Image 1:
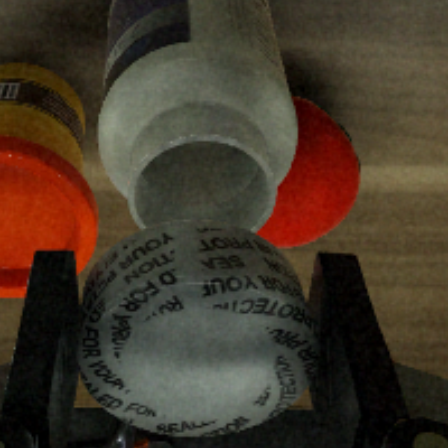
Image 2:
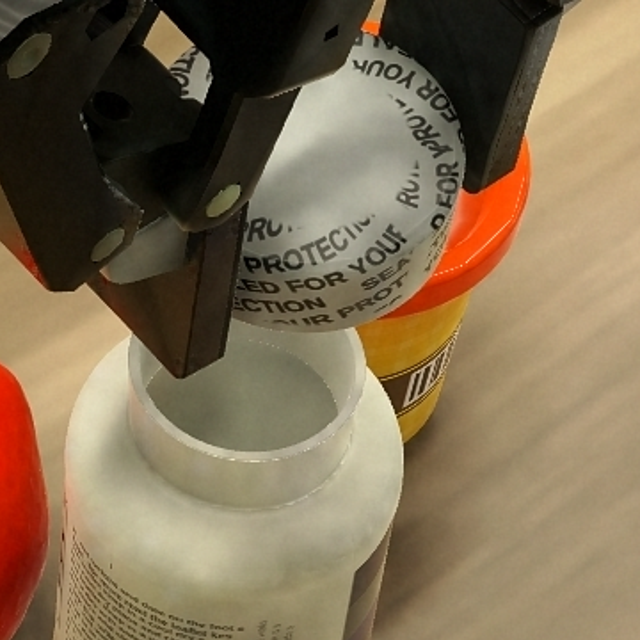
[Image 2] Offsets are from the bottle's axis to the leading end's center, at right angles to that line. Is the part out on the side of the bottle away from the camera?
Yes

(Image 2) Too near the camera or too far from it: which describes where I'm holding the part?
Too far from it.

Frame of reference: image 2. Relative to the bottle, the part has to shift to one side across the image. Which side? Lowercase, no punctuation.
left

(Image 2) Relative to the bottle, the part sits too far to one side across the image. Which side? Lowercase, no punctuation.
right

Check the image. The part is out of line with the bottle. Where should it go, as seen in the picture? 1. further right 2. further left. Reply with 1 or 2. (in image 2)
2

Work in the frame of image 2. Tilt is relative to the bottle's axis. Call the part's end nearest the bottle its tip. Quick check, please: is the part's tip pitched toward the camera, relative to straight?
No

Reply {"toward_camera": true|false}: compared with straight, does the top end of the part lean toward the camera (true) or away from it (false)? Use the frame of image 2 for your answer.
{"toward_camera": true}

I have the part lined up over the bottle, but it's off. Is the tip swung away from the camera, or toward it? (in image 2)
Away from the camera.
